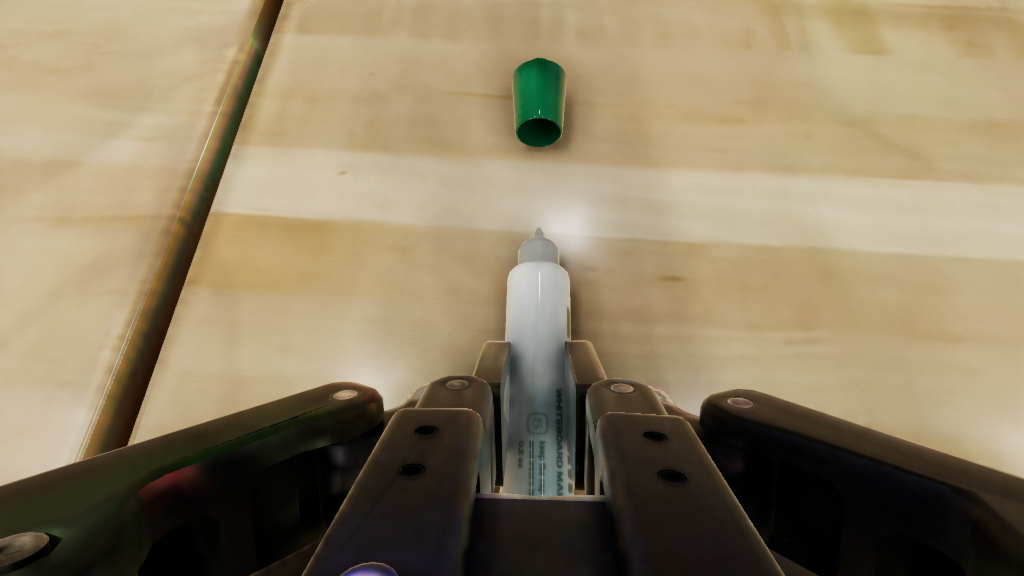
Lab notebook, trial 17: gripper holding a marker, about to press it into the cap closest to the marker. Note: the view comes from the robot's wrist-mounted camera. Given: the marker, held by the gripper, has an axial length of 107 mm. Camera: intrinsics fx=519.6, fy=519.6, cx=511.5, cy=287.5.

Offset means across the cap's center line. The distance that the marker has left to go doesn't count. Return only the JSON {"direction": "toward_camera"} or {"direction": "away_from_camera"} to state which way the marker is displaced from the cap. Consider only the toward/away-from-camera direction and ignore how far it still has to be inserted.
{"direction": "away_from_camera"}
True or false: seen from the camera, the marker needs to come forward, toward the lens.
True
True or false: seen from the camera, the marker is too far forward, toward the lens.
False
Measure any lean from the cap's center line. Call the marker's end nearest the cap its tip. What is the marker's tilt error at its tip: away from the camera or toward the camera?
The tip is off by 3° away from the camera.
